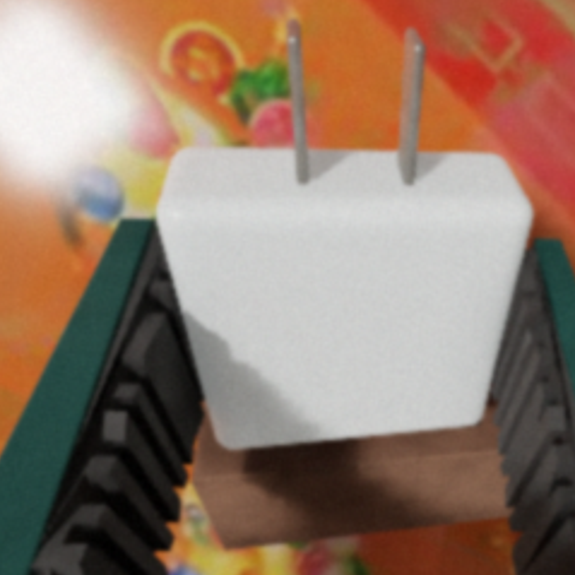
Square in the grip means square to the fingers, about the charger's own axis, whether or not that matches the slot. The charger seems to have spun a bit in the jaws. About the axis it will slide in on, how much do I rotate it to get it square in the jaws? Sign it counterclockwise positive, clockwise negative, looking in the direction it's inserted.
-6°

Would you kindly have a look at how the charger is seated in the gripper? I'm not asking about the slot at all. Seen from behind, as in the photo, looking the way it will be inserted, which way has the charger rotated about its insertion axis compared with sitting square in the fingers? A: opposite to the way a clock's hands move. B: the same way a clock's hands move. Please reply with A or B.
A

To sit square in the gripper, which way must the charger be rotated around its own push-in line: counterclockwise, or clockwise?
It must be rotated clockwise, by 6 degrees.

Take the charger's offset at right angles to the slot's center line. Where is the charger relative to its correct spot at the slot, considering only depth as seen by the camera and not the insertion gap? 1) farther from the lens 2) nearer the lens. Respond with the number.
2

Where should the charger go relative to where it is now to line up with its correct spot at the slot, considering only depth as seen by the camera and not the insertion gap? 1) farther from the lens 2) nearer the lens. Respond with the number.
1

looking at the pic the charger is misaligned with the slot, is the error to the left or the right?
to the left

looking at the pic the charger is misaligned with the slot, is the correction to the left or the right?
to the right

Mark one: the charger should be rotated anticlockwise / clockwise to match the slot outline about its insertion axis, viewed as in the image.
clockwise

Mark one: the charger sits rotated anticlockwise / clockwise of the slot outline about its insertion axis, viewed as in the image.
anticlockwise

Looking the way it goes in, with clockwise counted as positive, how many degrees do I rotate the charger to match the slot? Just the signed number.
+2

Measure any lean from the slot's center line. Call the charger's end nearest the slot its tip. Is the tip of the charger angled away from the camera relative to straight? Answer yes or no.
no

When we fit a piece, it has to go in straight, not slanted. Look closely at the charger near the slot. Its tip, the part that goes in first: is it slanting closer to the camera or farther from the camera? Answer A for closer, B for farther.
A

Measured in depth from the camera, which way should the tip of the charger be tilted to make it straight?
Away from the camera
